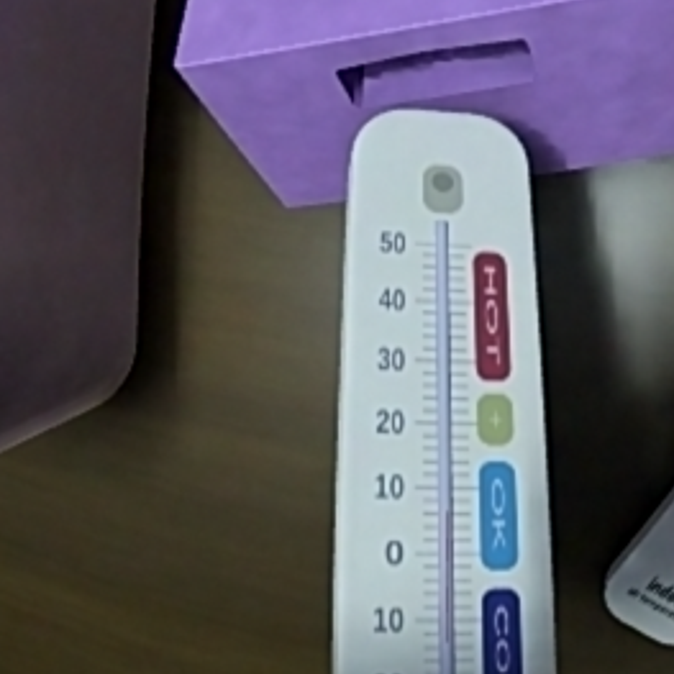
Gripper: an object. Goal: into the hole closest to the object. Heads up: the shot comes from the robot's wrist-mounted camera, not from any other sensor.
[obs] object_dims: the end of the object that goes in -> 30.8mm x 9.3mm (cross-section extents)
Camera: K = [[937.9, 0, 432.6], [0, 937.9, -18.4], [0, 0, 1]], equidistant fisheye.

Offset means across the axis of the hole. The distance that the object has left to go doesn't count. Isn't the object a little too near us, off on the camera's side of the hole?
No
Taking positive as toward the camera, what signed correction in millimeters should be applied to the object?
+4 mm
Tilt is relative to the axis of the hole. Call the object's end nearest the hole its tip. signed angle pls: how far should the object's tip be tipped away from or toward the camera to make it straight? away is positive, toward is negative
+1.6°
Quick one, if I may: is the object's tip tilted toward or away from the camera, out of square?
Toward
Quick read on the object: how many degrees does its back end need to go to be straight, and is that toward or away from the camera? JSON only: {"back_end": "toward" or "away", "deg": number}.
{"back_end": "toward", "deg": 1.6}
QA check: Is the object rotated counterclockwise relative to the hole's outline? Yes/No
No
